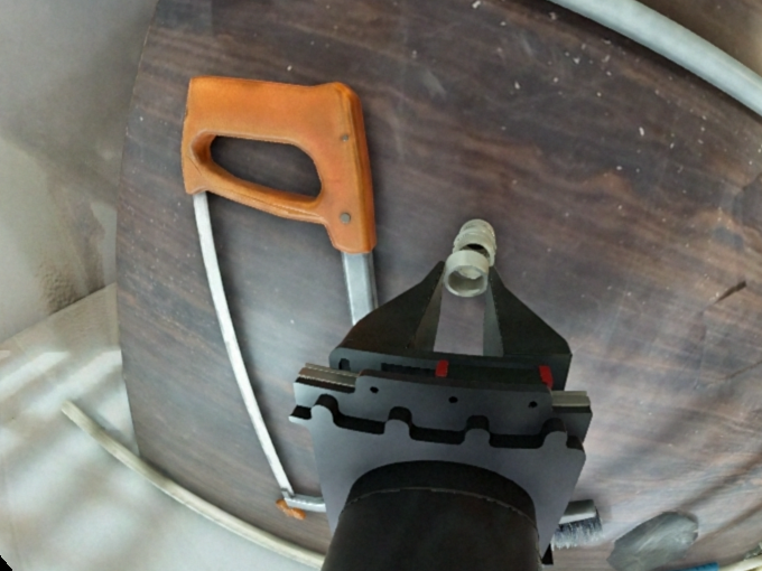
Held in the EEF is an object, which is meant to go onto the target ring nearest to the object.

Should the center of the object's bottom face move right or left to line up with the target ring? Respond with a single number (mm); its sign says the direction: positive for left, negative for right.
-2.8
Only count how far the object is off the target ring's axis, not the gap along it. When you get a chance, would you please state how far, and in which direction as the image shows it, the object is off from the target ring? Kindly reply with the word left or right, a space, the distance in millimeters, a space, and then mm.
left 2.8 mm
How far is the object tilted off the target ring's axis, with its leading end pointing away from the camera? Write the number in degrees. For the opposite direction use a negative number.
-22
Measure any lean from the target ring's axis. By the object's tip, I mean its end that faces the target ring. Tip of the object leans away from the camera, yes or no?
No
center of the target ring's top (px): (473, 259)
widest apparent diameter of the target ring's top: 42 px
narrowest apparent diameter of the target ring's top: 39 px
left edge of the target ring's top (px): (452, 258)
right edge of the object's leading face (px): (489, 267)
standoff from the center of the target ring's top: 9.9 mm
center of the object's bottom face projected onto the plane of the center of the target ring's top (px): (467, 259)
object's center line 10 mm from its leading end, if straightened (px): (467, 274)
